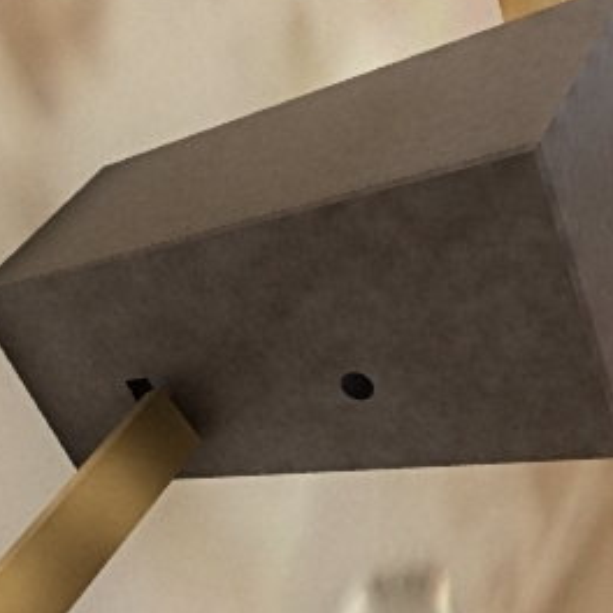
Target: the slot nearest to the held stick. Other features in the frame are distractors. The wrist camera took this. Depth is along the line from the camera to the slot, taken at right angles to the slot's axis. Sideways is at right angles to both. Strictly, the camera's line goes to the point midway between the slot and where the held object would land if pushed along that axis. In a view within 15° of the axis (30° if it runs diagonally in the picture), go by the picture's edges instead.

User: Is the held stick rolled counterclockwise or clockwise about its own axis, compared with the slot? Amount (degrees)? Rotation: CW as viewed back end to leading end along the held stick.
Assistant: 13 deg counterclockwise
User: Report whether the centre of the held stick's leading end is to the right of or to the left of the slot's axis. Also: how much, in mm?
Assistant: 2.8 mm right
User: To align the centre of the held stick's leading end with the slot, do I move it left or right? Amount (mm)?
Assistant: 2.8 mm left
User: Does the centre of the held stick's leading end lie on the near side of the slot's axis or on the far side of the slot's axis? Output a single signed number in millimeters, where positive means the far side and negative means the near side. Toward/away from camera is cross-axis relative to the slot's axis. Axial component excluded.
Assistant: -1.8
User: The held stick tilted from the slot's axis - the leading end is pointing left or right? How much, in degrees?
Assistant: 2 deg right
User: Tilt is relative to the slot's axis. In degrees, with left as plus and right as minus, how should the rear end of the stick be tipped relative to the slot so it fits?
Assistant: -2°
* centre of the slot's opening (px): (152, 409)
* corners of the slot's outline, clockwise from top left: (124, 380), (147, 377), (180, 438), (158, 440)
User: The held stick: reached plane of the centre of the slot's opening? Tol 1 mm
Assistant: yes
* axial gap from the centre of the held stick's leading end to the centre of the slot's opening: 0.4 mm
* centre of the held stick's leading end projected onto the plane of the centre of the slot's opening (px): (175, 415)
